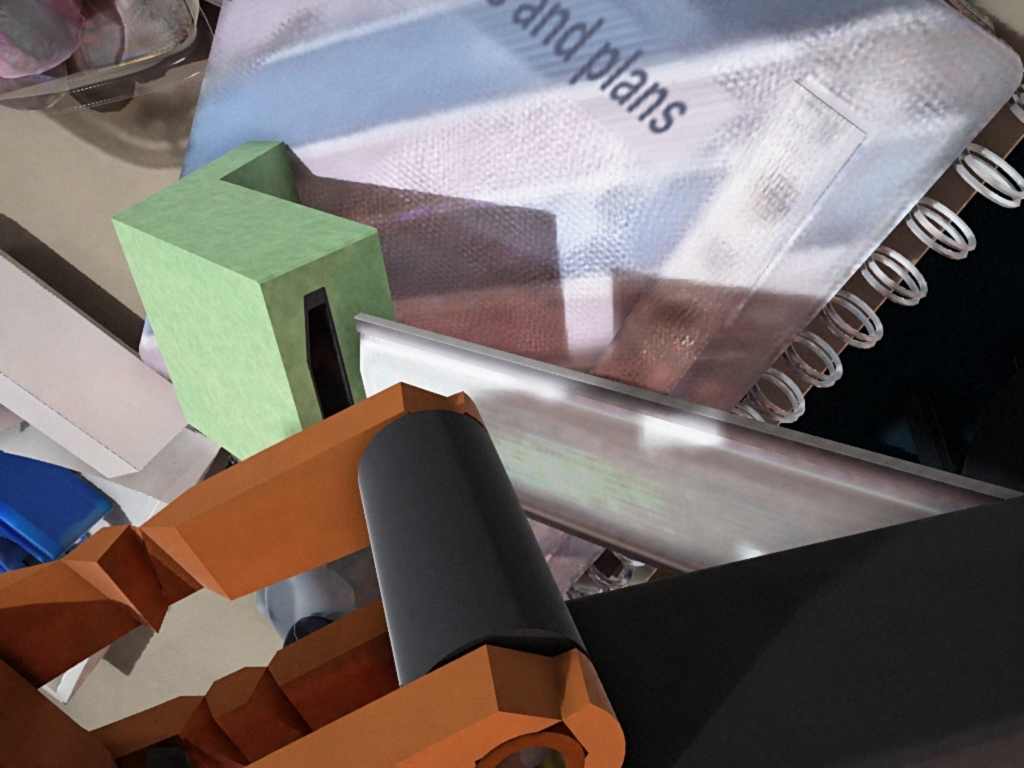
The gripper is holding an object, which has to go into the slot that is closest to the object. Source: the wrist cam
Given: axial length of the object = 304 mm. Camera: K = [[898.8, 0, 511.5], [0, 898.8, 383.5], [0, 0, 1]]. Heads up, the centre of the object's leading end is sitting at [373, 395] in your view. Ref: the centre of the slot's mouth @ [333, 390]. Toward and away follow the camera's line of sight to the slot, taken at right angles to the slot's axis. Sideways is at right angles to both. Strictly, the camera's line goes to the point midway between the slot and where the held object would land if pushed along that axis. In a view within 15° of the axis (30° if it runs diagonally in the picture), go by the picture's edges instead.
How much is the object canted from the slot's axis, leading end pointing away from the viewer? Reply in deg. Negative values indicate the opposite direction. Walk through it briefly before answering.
Leading end at [373, 395]
50 mm back along its center line: [622, 480]
If it were straight, that would be at [591, 506]
The difference has a component of 18.7 px away from the viewer
At about 3.83 px/mm, that's 18.7 / 3.83 = 4.9 mm
Its tail end leans asin(4.9 / 50) = 6° that way, so its leading end points toward the viewer
So: -6
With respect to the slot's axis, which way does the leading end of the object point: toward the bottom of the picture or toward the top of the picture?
Down
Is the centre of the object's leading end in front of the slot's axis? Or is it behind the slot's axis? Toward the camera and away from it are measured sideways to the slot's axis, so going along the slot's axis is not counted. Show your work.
Leading end at [373, 395], slot at [333, 390]
Gap along the axis ≈ 13.7 mm
Pushed straight in, it lands at [328, 372]
Its miss has a component of 12.9 px toward the viewer
Scale that way ≈ 4.26 px/mm
Offset = 12.9 / 4.26 = 3.0 mm
So: In front
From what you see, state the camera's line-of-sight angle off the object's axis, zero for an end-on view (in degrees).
48 degrees
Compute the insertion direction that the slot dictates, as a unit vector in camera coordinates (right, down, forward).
[-0.70, -0.30, 0.65]
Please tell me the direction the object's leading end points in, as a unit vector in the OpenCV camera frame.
[-0.80, -0.24, 0.56]
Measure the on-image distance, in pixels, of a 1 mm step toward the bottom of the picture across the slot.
5.4
